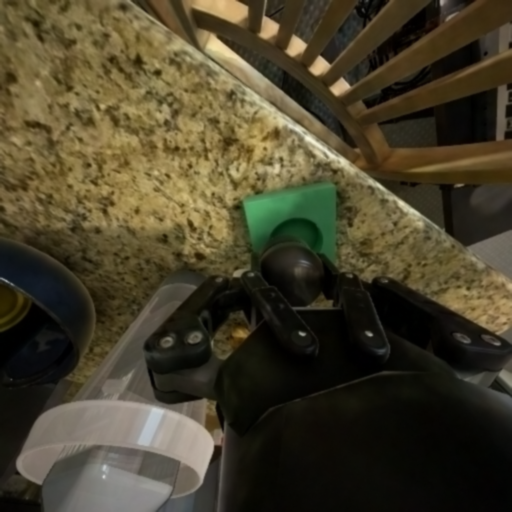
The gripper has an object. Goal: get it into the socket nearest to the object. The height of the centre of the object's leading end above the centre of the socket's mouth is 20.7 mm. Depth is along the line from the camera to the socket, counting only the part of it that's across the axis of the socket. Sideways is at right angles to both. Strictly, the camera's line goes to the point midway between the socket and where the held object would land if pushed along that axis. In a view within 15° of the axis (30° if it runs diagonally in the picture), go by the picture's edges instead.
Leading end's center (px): (284, 259)
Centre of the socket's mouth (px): (295, 244)
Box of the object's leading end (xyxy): [258, 234, 310, 281]
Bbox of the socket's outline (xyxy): [267, 217, 323, 267]
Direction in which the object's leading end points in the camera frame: [-0.03, -0.48, 0.88]
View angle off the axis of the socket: 28.8°
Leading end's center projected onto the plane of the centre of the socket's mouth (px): (281, 248)
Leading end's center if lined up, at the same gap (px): (299, 254)

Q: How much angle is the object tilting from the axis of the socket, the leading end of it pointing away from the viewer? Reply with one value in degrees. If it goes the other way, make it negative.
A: 0.5

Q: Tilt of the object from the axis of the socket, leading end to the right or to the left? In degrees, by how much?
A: Left, 1.0°

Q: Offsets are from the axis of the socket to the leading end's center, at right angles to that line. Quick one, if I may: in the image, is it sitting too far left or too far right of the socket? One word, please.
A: left
